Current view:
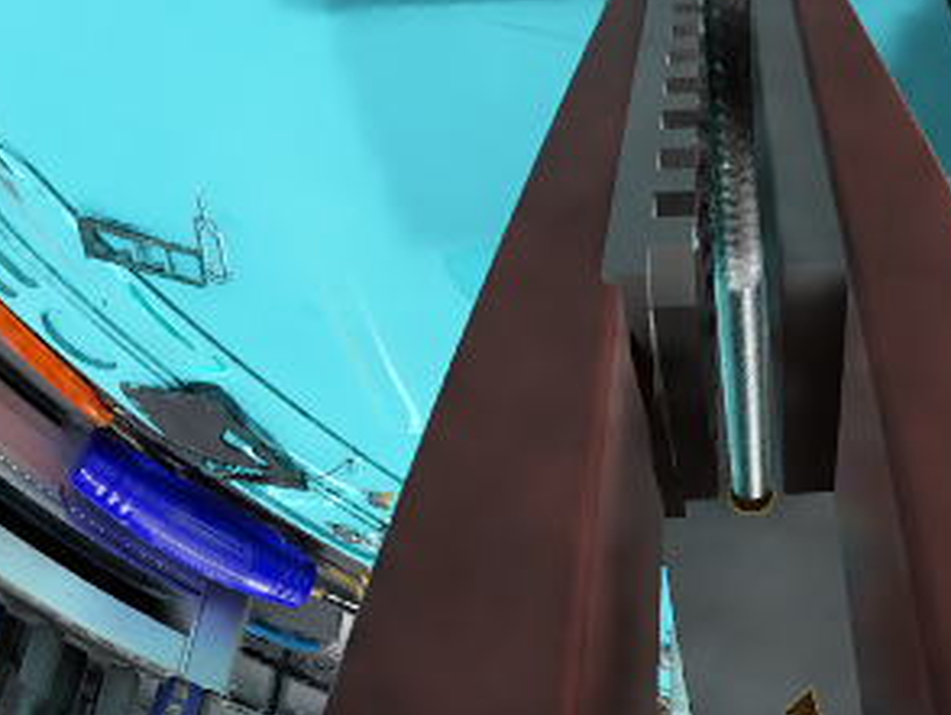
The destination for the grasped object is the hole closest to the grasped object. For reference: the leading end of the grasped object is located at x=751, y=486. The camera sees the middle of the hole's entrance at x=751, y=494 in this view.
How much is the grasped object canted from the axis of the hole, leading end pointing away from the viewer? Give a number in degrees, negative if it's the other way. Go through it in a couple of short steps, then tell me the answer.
If it were straight, the grasped object would be seen about 26° from end-on
It's seen about 30° from end-on
Its rear end leans 30 - 26 = 4° away from the viewer, so its leading end points toward the viewer
Answer: -4
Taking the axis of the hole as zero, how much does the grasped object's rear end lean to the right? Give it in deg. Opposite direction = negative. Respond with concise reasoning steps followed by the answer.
Leading end at x=751, y=486
50 mm back along its center line: x=737, y=244
If it were straight, that would be at x=749, y=268
The difference has a component of 11.7 px to the left
At about 9.85 px/mm, that's 11.7 / 9.85 = 1.2 mm
Its rear end leans asin(1.2 / 50) = 1° that way, so its leading end points to the right
Answer: -1
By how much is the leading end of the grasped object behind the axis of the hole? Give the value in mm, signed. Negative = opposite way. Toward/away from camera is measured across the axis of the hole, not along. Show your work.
Leading end at x=751, y=486, hole at x=751, y=494
Gap along the axis ≈ 1.3 mm
Pushed straight in, it lands at x=751, y=490
Its miss has a component of 4.6 px away from the viewer
Scale that way ≈ 5.87 px/mm
Offset = 4.6 / 5.87 = 0.8 mm
Answer: +0.8
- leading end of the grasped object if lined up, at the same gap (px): x=751, y=491
